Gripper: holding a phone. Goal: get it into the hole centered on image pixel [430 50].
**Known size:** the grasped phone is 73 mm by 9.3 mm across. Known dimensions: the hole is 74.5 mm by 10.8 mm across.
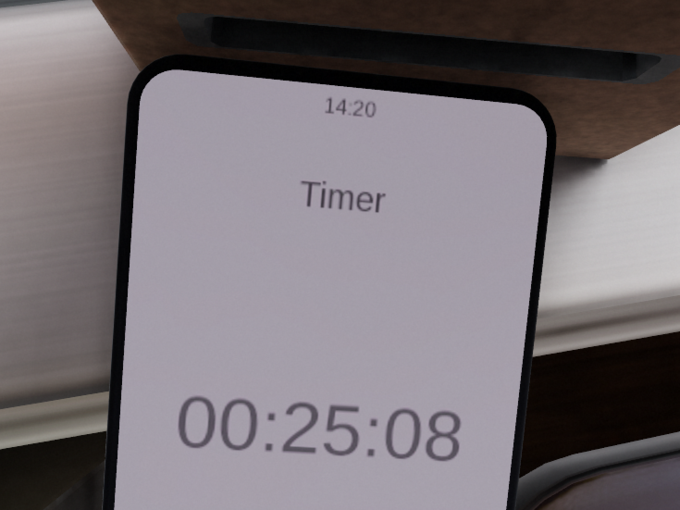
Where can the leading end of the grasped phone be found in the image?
[350, 74]
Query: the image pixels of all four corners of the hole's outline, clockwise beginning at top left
[201, 15], [667, 56], [630, 82], [211, 45]
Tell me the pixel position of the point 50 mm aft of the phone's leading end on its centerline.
[325, 359]
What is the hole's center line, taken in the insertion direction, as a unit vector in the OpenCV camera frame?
[0.07, -0.99, 0.12]
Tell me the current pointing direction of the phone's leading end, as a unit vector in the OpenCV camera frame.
[0.09, -0.99, -0.07]
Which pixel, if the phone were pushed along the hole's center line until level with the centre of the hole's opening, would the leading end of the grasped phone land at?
[351, 54]
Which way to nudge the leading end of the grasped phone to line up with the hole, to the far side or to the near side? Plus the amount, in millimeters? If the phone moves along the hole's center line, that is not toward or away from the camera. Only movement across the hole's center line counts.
near side, 2.4 mm
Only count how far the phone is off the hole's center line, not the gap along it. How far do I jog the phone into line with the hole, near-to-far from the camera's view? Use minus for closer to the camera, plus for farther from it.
-2.4 mm
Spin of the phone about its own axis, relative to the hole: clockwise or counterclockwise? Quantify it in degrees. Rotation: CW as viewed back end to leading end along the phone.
clockwise, 2.7 degrees
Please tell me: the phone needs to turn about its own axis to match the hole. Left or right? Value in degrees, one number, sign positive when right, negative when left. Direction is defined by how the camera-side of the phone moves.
-2.7
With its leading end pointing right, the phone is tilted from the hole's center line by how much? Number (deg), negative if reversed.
1.7
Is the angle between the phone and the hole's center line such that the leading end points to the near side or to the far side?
near side
